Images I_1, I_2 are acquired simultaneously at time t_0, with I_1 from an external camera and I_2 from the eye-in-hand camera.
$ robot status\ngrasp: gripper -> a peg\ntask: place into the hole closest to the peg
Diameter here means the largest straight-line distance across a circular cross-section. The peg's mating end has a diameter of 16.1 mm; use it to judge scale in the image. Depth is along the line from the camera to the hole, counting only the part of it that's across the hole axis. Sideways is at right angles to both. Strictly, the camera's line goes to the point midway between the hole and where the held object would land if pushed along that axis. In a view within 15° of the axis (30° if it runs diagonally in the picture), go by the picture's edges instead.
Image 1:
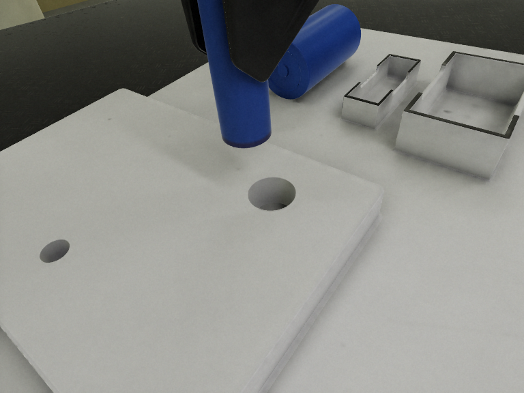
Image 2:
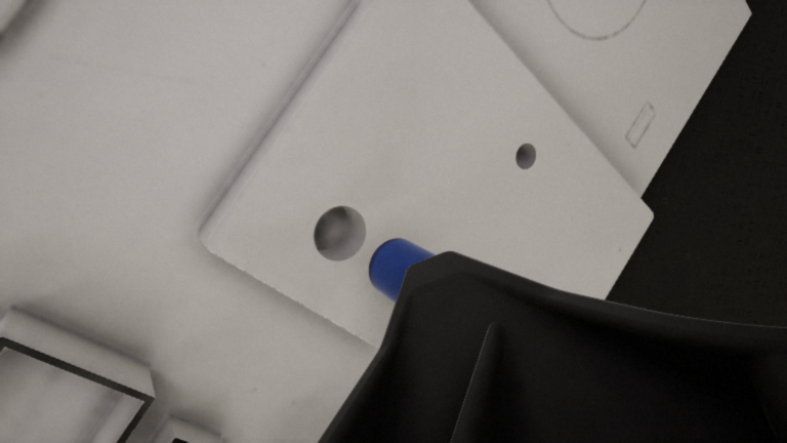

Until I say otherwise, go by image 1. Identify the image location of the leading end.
(246, 134)
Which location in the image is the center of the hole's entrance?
(271, 192)
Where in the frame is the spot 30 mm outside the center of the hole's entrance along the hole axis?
(265, 119)
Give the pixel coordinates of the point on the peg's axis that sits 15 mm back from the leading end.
(241, 91)
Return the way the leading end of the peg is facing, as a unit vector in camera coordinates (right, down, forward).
[0.07, 0.73, 0.68]
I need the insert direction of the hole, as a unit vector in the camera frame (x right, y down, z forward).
[0.08, 0.71, 0.70]
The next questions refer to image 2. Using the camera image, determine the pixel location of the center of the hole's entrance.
(340, 233)
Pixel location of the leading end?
(394, 266)
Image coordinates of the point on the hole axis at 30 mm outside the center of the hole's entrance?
(386, 259)
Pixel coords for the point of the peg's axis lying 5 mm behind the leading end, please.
(402, 271)
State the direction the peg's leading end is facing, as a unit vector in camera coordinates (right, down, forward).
[-0.47, -0.22, 0.86]
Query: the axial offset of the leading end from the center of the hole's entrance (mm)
21.8
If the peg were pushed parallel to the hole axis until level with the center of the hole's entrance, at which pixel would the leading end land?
(360, 246)
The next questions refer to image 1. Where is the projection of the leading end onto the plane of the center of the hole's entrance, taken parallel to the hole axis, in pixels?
(253, 184)
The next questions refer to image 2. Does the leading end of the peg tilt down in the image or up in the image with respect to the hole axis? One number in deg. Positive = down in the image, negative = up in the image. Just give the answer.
-1
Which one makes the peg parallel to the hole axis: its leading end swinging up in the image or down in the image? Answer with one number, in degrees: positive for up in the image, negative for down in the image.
-1
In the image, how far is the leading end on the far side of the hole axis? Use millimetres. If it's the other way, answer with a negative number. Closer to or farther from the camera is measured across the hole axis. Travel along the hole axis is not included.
8.1
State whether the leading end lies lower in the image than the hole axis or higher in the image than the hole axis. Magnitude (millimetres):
0.5 mm lower
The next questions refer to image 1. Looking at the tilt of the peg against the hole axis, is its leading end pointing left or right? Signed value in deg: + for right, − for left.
0
